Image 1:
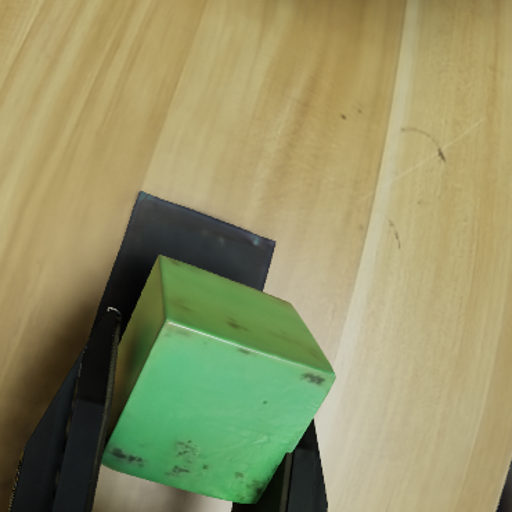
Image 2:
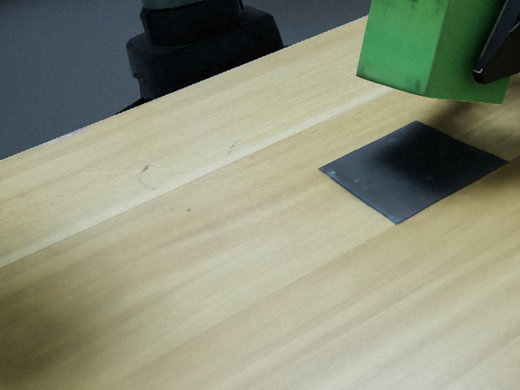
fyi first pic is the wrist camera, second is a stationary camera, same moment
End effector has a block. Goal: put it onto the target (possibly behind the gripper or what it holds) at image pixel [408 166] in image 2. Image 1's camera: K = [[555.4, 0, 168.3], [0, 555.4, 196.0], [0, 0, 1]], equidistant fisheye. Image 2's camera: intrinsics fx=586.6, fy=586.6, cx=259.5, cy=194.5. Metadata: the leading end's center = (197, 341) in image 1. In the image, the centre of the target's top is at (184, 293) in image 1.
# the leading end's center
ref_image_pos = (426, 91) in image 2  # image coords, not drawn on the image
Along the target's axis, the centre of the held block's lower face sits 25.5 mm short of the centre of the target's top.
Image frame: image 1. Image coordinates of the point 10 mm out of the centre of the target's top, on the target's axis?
(189, 291)
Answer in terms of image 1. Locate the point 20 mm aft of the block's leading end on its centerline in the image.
(206, 379)
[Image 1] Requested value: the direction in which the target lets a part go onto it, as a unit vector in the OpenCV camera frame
[-0.12, 0.22, 0.97]
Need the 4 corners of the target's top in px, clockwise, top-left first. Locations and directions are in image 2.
(314, 169), (416, 119), (509, 161), (397, 225)
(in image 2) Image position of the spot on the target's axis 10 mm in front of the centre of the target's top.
(407, 144)
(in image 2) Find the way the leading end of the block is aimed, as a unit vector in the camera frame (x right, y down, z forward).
[-0.16, 0.94, 0.31]
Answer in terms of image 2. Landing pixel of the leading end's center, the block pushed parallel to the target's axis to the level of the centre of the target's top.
(427, 148)
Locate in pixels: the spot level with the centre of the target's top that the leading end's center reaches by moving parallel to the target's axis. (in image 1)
(183, 338)
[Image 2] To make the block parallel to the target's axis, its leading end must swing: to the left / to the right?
Right
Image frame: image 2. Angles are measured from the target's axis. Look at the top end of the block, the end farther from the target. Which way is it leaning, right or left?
Right
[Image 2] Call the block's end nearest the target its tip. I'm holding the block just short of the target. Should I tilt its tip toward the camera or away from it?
Away from the camera.
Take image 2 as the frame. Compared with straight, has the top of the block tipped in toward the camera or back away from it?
It has tipped 21 degrees back away from the camera.
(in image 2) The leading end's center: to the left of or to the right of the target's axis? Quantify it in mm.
Right, 7.6 mm
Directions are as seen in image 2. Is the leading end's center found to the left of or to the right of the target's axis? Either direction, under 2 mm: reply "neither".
Right
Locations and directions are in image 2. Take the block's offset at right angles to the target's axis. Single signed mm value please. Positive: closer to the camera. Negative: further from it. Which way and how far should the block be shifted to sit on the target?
12.3
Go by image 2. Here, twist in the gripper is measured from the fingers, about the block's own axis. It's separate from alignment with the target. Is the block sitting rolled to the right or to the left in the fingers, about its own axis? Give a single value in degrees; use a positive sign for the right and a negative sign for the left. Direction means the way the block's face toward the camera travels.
-3
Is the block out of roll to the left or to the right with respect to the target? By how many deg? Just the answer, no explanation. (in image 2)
Left, 3°
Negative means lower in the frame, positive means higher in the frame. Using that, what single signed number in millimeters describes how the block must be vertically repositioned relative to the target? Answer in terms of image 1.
+14.5 mm
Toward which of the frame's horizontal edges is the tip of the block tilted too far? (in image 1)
Toward the top edge
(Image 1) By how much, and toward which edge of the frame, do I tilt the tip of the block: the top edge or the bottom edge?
25° toward the bottom edge
